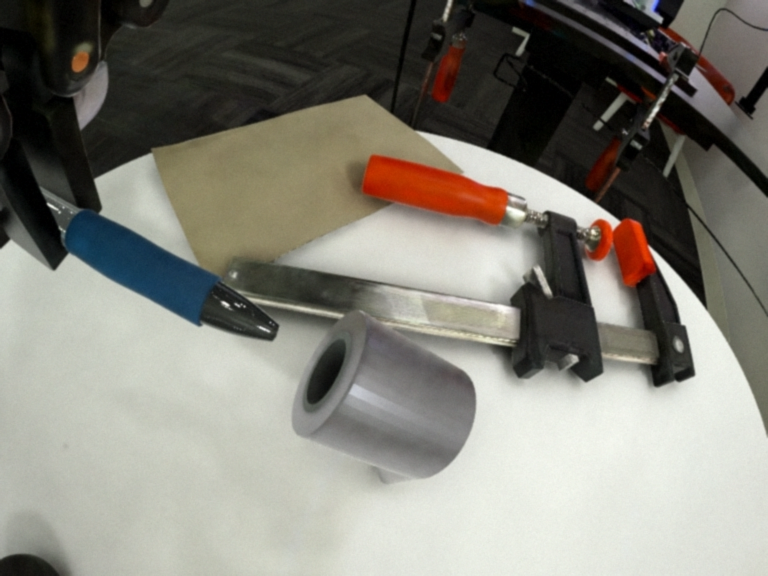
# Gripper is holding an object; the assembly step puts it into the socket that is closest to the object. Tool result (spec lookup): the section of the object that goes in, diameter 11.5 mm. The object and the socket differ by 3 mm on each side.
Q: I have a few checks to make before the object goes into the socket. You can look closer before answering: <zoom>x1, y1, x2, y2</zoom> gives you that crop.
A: <zoom>40, 80, 450, 490</zoom>
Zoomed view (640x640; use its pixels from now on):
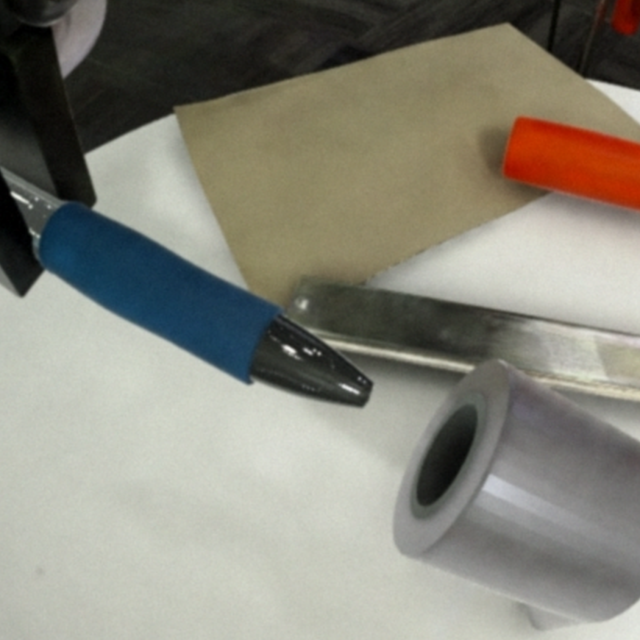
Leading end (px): [369, 396]
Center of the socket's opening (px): [445, 454]
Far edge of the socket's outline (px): [430, 446]
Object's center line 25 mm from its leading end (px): [209, 316]
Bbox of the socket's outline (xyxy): [416, 403, 477, 506]
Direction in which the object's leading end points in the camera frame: [0.89, 0.42, 0.15]
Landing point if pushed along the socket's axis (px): [467, 449]
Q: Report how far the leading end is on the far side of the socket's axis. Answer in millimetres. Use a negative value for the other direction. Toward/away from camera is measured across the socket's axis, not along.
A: -7.5
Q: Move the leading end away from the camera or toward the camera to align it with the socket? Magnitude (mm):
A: 7.5 mm away
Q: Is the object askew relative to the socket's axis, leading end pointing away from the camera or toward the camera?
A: Toward
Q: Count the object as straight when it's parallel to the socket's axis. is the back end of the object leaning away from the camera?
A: yes
